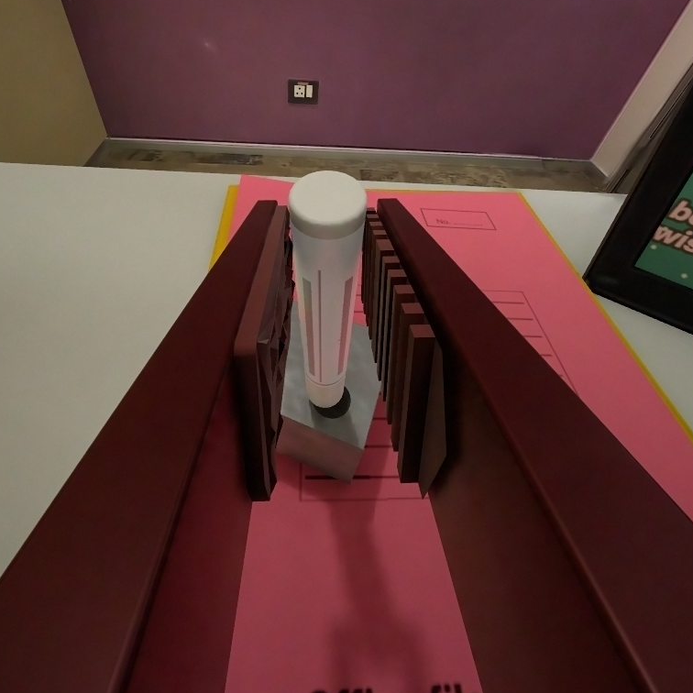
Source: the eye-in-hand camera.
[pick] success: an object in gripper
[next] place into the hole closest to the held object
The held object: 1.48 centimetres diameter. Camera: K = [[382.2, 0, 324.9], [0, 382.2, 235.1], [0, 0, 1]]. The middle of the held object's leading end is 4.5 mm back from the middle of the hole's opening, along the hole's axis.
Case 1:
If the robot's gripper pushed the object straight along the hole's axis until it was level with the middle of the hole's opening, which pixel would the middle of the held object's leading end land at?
(324, 394)

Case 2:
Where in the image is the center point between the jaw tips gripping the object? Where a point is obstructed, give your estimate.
(327, 252)

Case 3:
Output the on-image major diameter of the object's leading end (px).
38 px

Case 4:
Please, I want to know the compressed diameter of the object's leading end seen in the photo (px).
37 px

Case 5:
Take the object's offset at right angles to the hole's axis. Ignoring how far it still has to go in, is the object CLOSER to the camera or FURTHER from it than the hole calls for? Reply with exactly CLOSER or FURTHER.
FURTHER

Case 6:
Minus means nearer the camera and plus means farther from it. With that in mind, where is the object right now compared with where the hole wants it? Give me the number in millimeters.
+1.2 mm

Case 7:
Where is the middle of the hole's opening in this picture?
(331, 398)

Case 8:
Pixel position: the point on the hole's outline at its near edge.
(328, 418)

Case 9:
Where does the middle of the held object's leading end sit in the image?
(325, 388)

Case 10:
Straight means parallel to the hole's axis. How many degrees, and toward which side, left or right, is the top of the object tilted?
3 degrees, left

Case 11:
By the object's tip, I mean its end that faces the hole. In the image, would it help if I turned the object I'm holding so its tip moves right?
No

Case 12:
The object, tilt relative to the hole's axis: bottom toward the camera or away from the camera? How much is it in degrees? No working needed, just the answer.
Away, 8°

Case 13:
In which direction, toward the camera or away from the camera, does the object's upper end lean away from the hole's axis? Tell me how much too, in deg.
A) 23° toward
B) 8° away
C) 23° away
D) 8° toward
D

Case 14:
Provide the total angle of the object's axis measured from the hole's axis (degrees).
9°
